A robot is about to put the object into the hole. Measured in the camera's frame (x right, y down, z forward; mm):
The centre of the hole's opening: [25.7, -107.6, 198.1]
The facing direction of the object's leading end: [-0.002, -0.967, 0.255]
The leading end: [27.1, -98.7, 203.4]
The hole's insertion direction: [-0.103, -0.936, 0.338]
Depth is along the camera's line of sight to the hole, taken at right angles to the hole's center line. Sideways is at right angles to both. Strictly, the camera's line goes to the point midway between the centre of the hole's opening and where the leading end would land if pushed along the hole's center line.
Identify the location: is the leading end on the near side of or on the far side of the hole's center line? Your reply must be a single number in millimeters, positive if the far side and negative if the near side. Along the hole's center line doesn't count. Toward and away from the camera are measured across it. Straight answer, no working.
8.0

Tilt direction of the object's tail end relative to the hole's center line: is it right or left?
Left

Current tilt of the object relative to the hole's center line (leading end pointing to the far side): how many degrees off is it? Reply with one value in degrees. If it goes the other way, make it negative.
-3
